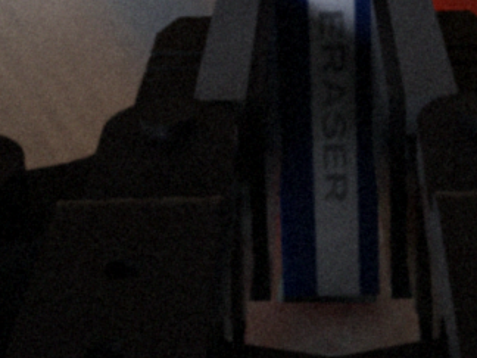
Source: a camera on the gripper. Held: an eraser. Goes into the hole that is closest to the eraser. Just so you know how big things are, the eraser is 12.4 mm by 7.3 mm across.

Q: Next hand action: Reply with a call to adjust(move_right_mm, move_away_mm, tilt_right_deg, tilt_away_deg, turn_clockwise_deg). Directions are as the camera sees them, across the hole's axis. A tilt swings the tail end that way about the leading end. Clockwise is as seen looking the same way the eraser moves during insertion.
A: adjust(-0.4, 4.1, 0, 9, 4)
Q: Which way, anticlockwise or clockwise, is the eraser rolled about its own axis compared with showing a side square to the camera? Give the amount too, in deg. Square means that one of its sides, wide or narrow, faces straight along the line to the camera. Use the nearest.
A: anticlockwise, 0.4°
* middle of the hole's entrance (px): (327, 286)
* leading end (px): (330, 279)
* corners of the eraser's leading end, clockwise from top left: (283, 263), (376, 261), (379, 296), (283, 298)
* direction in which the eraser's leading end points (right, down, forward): [0.04, 0.93, 0.37]
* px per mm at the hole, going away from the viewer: 3.8
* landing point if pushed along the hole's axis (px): (331, 302)
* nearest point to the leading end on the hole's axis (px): (327, 264)
